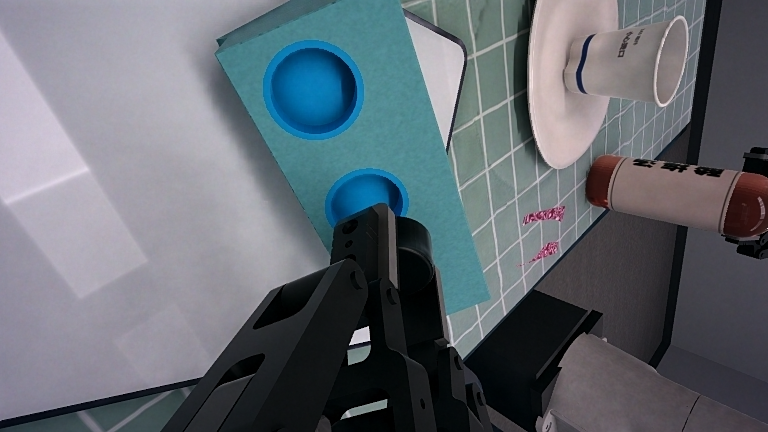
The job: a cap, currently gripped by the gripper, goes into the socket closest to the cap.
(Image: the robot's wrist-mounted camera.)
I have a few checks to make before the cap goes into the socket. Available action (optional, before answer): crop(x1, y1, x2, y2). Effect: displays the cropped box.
crop(300, 140, 480, 320)
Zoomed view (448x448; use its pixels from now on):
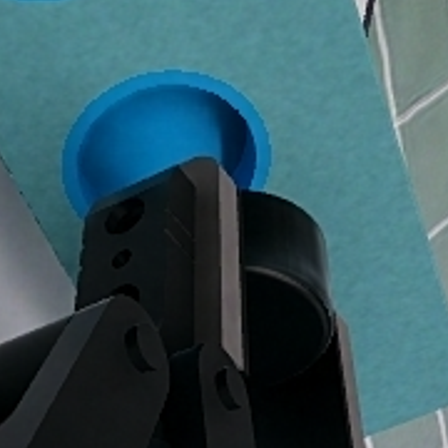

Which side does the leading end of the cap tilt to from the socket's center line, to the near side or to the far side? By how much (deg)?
10° to the near side

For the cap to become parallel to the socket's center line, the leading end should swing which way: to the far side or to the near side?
far side
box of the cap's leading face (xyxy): [137, 188, 326, 316]
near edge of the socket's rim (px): (146, 88)

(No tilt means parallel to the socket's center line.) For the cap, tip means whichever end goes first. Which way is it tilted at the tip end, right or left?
right
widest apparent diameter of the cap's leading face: 189 px
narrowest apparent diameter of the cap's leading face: 127 px
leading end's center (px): (232, 256)
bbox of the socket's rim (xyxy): [76, 84, 255, 240]
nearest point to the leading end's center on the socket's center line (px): (190, 263)
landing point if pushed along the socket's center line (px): (204, 159)
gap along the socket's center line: 3.1 cm
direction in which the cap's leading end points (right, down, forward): [-0.02, -0.69, 0.72]
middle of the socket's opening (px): (167, 165)
